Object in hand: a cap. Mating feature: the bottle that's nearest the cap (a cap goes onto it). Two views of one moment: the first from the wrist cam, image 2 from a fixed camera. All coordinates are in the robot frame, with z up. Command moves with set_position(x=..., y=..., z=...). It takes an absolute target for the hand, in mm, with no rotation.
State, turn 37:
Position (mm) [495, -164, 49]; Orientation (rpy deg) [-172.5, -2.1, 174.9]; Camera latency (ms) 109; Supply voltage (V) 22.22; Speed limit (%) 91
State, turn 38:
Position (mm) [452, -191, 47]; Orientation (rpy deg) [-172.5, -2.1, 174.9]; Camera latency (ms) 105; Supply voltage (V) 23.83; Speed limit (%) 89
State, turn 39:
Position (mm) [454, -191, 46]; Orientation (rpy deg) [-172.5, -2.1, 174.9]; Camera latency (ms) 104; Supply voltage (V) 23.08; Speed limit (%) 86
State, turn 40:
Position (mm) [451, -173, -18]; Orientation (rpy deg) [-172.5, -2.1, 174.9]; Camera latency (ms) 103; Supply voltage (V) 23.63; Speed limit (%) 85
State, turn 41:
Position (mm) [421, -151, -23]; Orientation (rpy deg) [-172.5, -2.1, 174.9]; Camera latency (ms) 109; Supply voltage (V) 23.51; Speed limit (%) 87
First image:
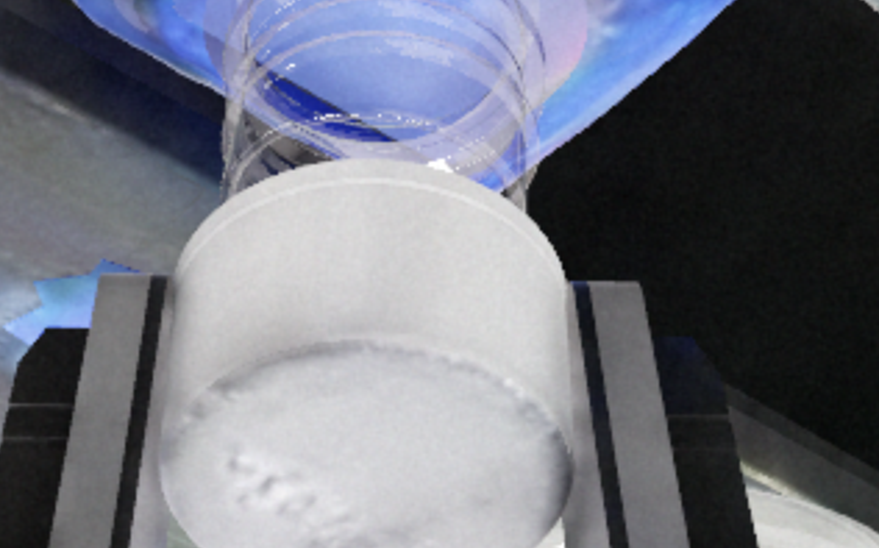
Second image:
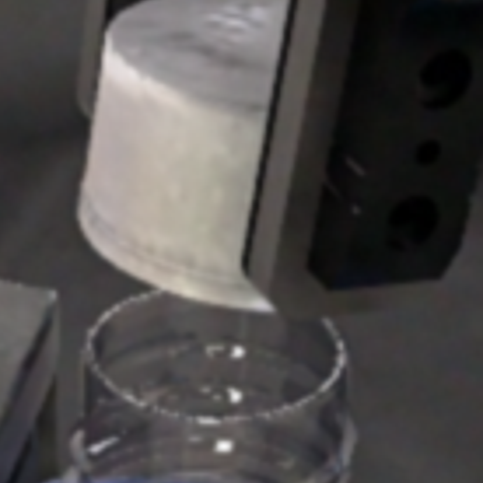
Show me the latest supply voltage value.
23.51 V

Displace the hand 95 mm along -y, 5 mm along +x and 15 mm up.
set_position(x=426, y=-246, z=-8)

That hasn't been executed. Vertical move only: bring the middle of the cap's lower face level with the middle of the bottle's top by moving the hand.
set_position(x=421, y=-151, z=-39)
